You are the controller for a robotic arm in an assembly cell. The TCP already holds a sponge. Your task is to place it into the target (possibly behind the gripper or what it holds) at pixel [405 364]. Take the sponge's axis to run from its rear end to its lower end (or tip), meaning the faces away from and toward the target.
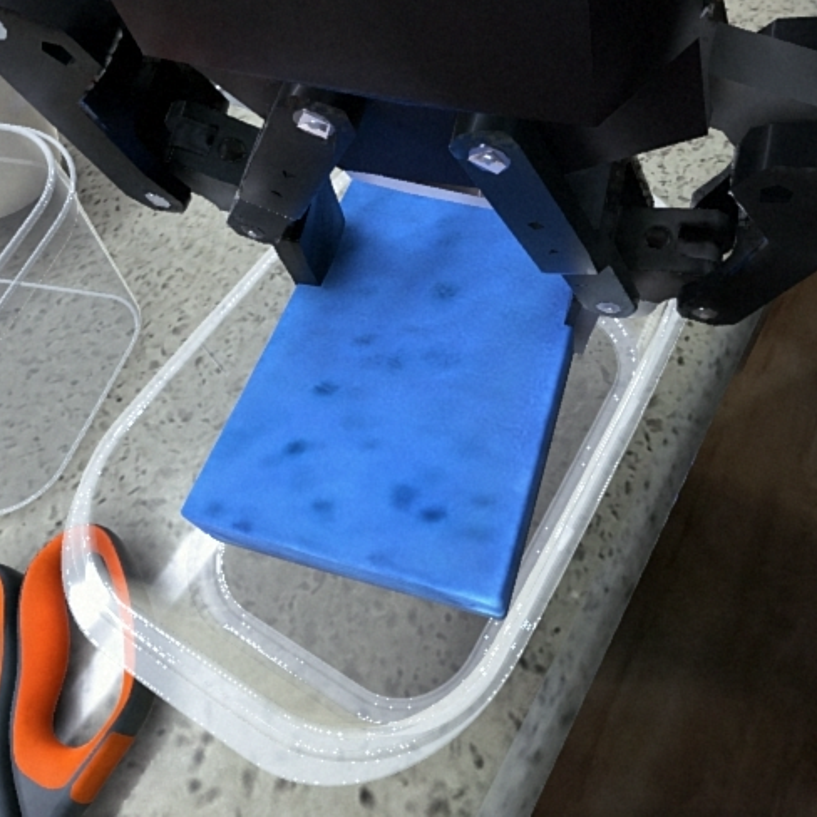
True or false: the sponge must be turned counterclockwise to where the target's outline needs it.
False
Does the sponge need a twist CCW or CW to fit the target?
It needs a 13.6° twist CW.
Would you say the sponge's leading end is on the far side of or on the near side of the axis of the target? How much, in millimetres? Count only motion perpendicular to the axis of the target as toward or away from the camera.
Near side, 12.5 mm
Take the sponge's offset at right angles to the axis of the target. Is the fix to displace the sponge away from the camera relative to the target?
Yes
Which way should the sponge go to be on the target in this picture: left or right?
left
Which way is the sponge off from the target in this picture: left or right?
right
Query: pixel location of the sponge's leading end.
(428, 374)
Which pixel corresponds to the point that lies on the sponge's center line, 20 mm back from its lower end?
(417, 333)
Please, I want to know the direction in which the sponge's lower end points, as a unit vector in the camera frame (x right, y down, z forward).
[0.06, 0.54, 0.84]
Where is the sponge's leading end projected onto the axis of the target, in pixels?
(398, 342)
